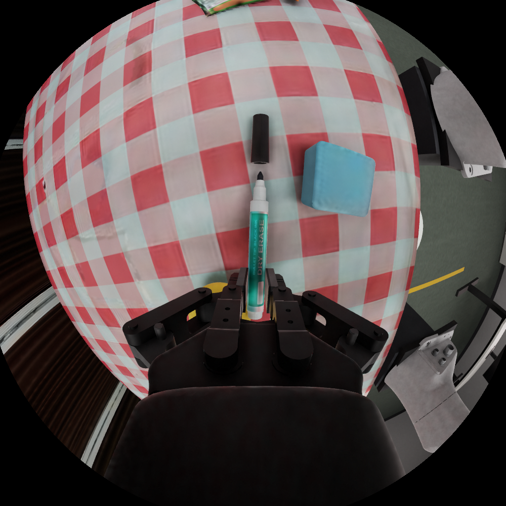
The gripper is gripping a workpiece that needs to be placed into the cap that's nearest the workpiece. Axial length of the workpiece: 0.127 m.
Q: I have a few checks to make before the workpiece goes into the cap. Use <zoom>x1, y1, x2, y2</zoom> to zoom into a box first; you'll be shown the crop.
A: <zoom>200, 120, 300, 220</zoom>
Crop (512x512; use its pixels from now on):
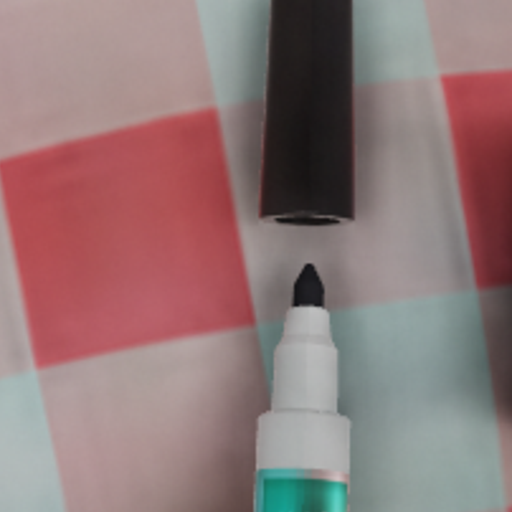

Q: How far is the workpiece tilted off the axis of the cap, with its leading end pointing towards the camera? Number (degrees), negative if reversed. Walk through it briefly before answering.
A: If it were straight, the workpiece would be seen about 85° from end-on
It's seen about 71° from end-on
Its rear end leans 85 - 71 = 14° nearer to the camera, so its leading end points further from the camera
=> -14

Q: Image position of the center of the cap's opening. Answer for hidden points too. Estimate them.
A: (307,220)

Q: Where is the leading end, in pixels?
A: (309,264)

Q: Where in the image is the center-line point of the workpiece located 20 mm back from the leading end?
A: (305,379)

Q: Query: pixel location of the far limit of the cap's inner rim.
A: (307,224)

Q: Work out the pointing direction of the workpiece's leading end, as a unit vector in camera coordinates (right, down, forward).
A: [0.04, -0.99, -0.11]

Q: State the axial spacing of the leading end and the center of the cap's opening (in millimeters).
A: 7.8

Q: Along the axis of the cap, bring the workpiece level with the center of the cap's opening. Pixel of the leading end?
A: (310,218)

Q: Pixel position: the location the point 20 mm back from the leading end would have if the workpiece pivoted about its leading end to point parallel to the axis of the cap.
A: (306,382)
